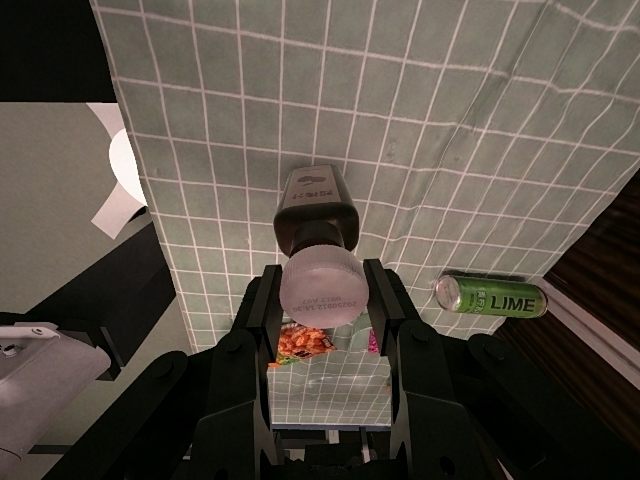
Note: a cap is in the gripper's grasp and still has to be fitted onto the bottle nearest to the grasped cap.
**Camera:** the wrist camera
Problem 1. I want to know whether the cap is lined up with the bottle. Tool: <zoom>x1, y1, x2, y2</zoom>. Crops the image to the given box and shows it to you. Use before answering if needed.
<zoom>270, 190, 420, 340</zoom>
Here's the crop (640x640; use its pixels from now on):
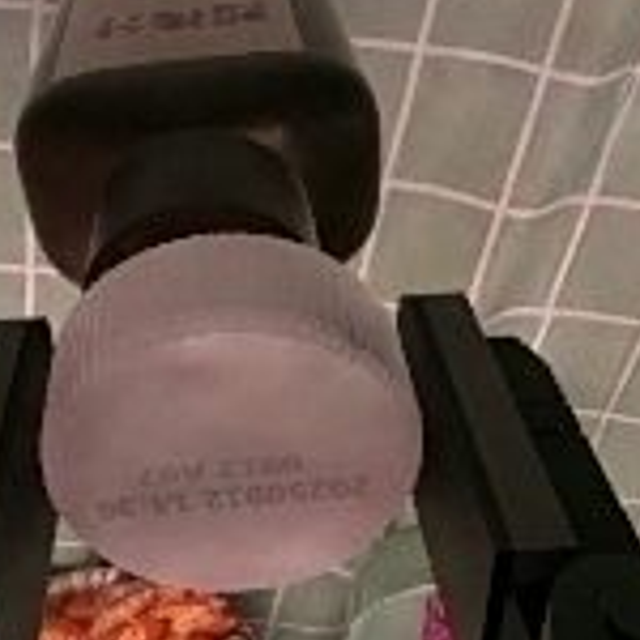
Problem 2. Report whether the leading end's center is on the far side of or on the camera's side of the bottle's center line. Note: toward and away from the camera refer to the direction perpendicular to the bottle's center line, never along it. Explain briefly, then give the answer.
Leading end at (227, 375), bottle at (205, 308)
Gap along the axis ≈ 18.7 mm
Pushed straight on, it lands at (222, 283)
Its miss has a component of 24.6 px towards the camera
Scale that way ≈ 5.79 px/mm
Offset = 24.6 / 5.79 = 4.2 mm
So: Camera's side
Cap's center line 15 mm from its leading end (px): (232, 471)
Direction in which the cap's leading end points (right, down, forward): [-0.02, -0.53, 0.85]
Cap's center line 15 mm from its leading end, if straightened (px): (232, 471)
